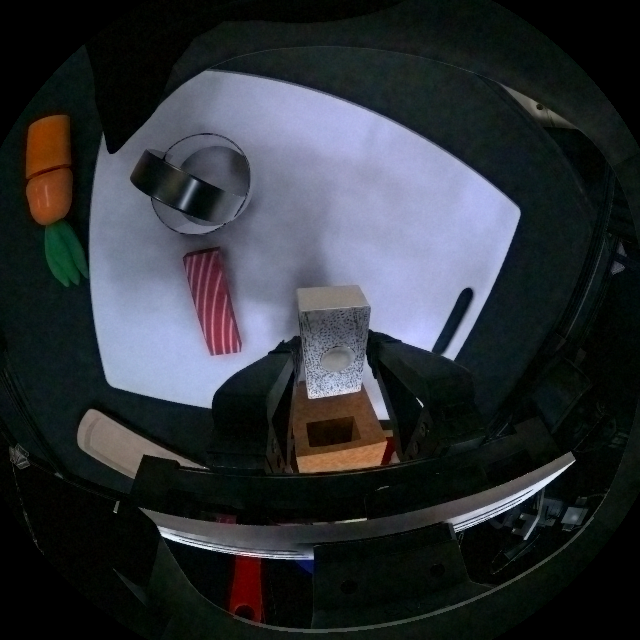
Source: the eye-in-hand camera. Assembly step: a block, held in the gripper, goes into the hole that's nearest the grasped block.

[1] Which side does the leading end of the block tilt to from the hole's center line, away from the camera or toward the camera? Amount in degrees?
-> Away, 9°
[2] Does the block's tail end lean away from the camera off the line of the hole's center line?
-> No
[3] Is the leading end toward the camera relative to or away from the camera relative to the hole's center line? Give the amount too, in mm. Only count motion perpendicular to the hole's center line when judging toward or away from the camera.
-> Away, 19.9 mm
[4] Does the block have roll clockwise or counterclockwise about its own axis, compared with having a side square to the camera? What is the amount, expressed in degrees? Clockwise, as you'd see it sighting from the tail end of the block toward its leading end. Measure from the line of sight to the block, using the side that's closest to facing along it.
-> Counterclockwise, 10°
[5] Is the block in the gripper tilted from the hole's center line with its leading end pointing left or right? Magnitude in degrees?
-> 0°
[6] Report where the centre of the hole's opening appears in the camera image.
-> (332, 431)
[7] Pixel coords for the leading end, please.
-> (331, 383)
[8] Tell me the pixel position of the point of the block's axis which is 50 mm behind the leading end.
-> (331, 329)
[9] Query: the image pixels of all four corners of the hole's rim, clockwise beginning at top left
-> (305, 422), (353, 415), (361, 439), (309, 448)
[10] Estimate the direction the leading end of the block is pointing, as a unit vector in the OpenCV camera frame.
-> [0.03, 0.79, 0.62]
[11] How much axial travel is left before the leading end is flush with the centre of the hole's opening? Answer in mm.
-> 30.6 mm
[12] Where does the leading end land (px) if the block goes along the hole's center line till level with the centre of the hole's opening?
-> (332, 411)
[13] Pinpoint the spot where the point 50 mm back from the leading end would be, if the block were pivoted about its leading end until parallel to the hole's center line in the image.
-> (331, 321)
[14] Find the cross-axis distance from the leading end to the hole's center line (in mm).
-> 19.9 mm
